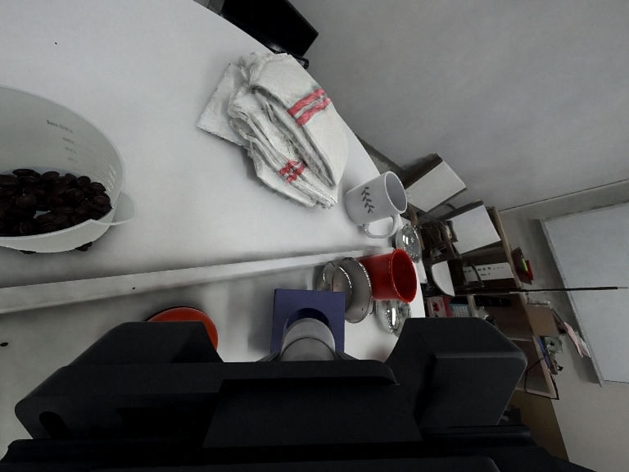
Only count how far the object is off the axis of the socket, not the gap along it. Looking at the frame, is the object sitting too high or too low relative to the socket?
Too low

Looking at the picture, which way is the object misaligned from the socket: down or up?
Down

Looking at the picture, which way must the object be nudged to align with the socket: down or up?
Up
